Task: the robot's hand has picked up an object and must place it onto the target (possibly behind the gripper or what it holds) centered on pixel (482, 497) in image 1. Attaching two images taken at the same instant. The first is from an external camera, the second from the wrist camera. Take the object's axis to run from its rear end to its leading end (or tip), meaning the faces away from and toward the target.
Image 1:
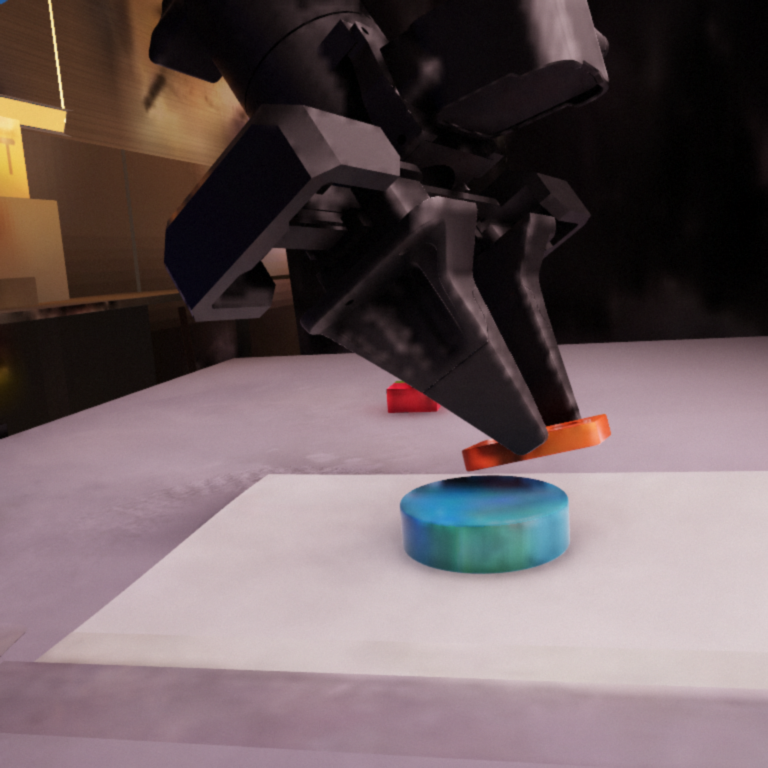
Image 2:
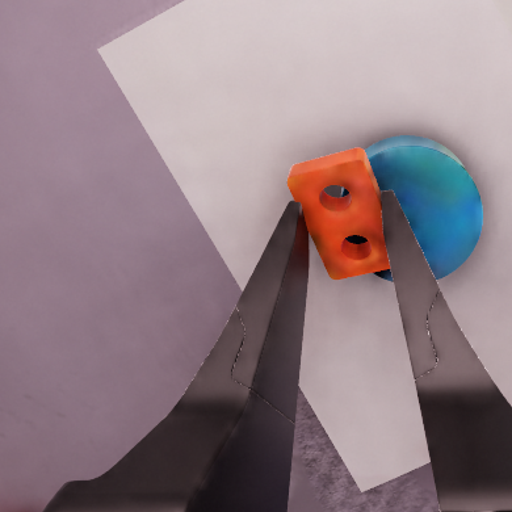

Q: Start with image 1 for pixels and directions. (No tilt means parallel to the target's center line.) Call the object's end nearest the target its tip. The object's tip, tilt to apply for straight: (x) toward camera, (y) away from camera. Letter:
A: y

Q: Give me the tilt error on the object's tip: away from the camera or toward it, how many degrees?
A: Toward the camera, 9°

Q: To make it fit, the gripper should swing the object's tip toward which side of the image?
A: Left

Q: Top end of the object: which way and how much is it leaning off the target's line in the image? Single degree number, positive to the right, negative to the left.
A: -12°

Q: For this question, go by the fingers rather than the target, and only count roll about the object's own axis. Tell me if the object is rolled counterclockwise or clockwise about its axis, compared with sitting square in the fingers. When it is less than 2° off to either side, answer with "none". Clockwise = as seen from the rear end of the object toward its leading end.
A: Counterclockwise

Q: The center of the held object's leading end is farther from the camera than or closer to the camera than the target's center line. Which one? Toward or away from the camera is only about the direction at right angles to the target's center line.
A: Farther

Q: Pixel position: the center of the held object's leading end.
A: x=539, y=453

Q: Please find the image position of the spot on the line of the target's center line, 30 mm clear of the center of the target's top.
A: x=477, y=402

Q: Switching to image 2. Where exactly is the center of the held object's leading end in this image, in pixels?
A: x=347, y=208

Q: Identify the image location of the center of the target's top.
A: x=410, y=216

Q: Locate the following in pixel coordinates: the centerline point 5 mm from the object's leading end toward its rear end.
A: x=346, y=219

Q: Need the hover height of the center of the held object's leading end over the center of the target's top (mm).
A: 9.7

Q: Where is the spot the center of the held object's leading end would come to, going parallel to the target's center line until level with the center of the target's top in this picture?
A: x=348, y=196

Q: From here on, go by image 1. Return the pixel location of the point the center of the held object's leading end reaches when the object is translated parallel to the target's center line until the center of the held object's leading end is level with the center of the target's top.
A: x=540, y=482

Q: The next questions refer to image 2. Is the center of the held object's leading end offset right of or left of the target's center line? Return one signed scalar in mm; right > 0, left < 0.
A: -21.8

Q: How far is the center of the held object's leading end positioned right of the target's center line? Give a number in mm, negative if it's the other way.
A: -21.8

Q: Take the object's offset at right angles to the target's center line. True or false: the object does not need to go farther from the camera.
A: False
